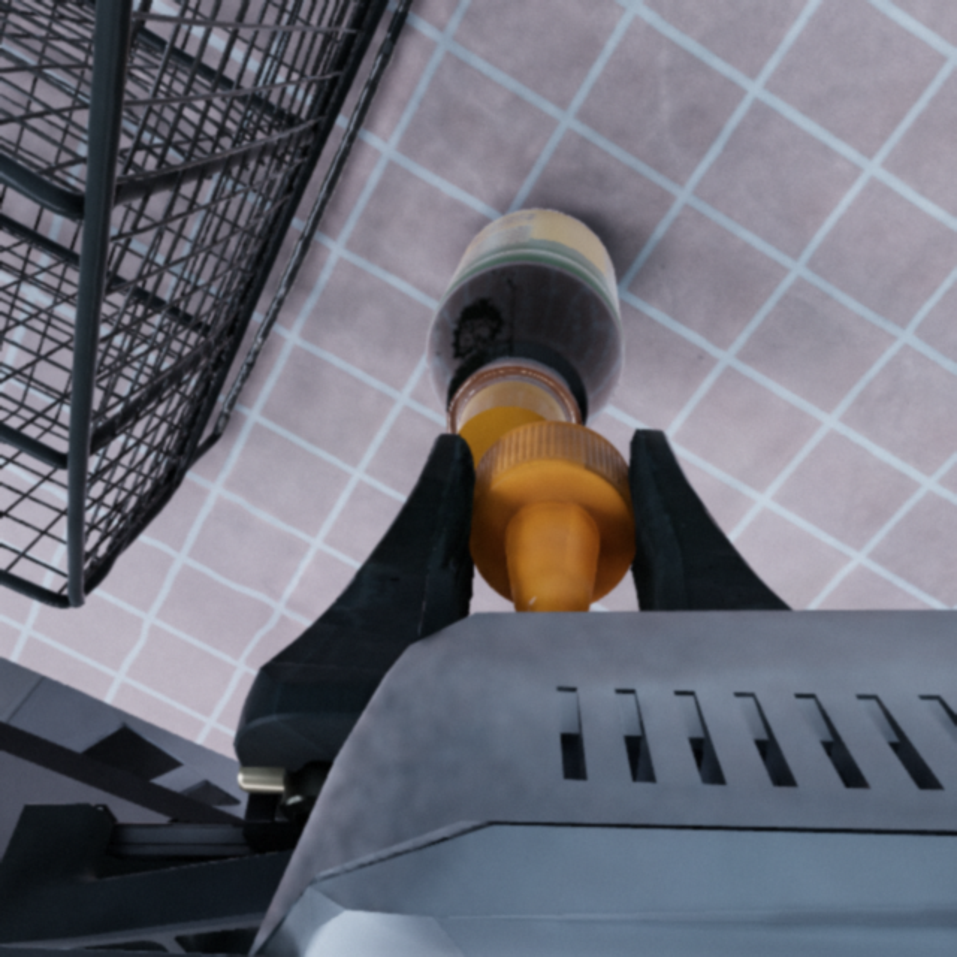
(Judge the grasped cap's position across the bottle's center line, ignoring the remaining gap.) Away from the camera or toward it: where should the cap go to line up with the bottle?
Away from it
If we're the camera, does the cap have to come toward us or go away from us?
away from us
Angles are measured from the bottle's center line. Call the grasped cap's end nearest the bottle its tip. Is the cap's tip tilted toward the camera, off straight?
No.
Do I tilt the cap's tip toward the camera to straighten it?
Yes.
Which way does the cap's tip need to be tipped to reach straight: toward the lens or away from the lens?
Toward the lens, by 4°.
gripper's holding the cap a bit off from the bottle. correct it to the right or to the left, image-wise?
to the left
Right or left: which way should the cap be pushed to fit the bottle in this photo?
It should be pushed to the left.
